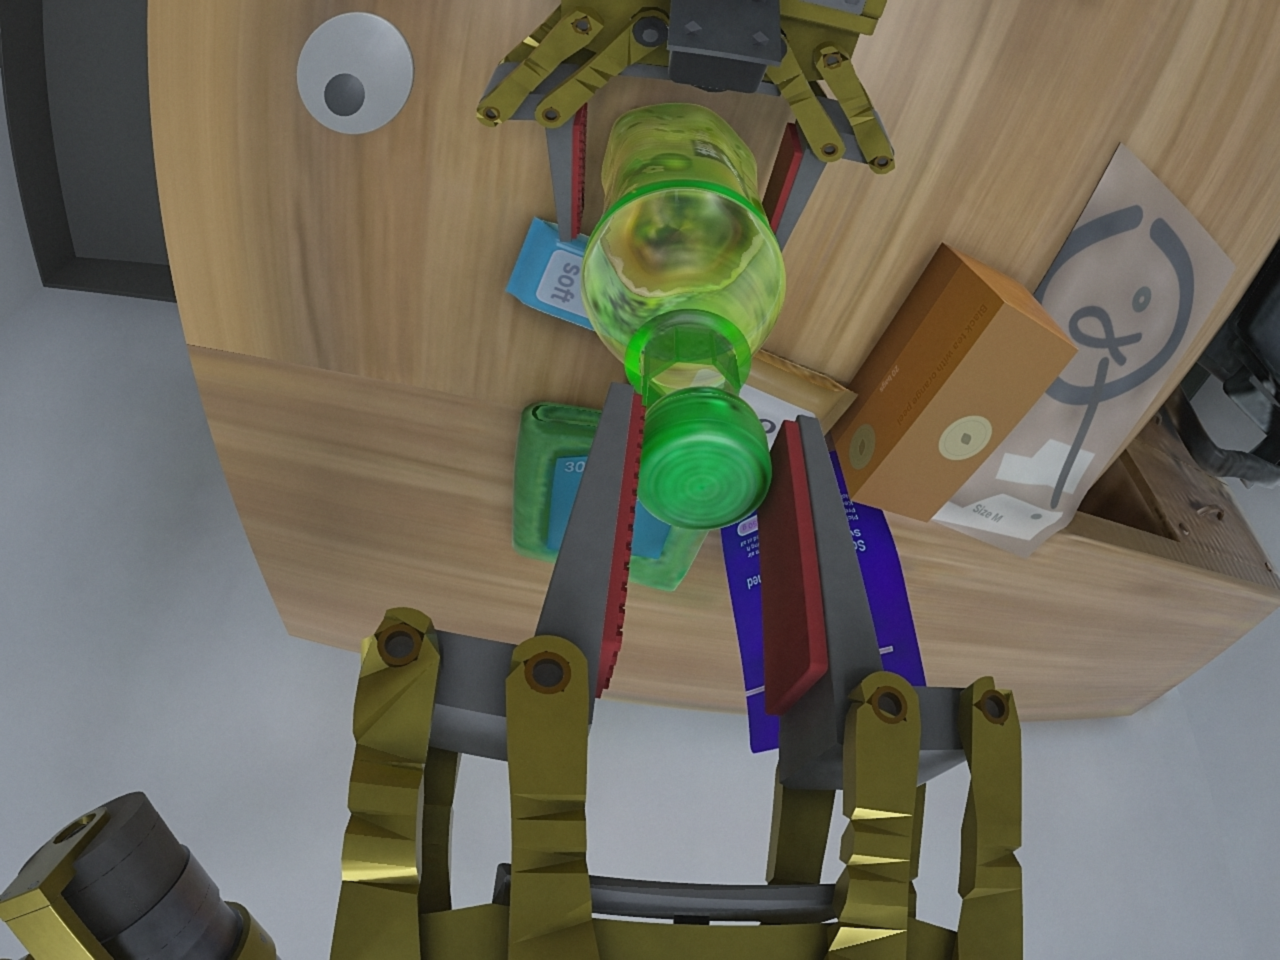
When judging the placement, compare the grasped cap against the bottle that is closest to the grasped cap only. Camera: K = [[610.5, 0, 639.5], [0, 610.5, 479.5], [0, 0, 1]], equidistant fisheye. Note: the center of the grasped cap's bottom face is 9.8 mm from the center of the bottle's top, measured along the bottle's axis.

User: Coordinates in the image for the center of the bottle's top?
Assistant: (689, 398)
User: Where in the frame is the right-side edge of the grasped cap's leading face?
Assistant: (761, 434)
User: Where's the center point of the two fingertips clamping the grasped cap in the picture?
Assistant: (705, 448)
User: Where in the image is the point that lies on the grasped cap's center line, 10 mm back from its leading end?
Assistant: (701, 465)
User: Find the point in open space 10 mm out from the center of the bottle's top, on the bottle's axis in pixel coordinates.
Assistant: (691, 425)
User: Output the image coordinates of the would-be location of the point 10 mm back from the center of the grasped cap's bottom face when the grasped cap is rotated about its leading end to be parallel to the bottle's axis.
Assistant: (702, 467)
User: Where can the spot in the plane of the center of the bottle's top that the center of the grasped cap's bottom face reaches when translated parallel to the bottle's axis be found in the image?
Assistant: (698, 409)
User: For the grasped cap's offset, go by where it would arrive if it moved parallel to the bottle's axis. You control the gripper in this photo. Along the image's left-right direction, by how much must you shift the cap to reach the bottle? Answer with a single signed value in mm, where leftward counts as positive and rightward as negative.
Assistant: +1.9 mm
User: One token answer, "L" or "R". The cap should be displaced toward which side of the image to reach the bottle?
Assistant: L
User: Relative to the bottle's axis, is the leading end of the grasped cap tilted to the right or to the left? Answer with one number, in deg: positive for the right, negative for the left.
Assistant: 1
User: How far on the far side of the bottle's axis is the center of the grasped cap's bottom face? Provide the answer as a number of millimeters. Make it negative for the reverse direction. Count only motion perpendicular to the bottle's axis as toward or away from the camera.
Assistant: 3.7
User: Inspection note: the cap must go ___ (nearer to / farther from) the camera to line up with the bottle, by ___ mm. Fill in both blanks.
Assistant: Nearer to, 3.7 mm
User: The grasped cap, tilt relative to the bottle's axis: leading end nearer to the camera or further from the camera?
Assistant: Further
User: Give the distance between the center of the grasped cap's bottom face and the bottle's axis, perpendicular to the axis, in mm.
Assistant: 4.1
